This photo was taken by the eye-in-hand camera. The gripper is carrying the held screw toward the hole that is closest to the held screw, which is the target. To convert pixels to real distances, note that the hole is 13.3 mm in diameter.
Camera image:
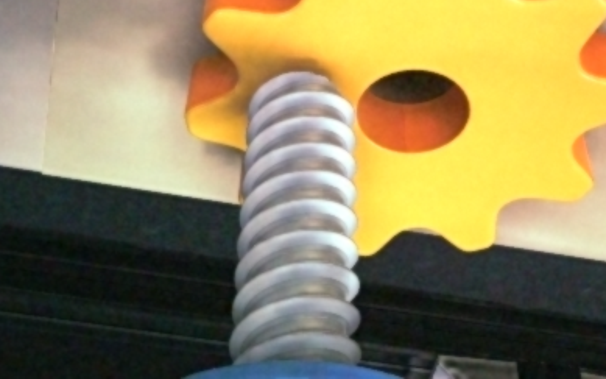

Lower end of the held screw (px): (296, 105)
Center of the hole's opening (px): (413, 113)
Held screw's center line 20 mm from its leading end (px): (292, 238)
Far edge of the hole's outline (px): (411, 154)
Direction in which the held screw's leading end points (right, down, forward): [-0.05, -0.65, 0.76]
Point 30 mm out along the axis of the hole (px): (425, 320)
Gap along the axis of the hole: 1.8 mm
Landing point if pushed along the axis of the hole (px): (297, 95)
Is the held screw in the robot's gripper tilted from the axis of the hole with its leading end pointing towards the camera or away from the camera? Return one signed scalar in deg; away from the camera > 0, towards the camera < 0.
0
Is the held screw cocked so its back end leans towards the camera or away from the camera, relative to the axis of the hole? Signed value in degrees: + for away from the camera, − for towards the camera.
0
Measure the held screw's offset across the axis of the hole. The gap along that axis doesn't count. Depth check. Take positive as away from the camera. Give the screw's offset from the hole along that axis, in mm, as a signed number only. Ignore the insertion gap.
-3.0
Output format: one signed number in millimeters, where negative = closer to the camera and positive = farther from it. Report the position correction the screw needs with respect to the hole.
3.0
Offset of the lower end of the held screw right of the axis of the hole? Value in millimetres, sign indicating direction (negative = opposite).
-13.6
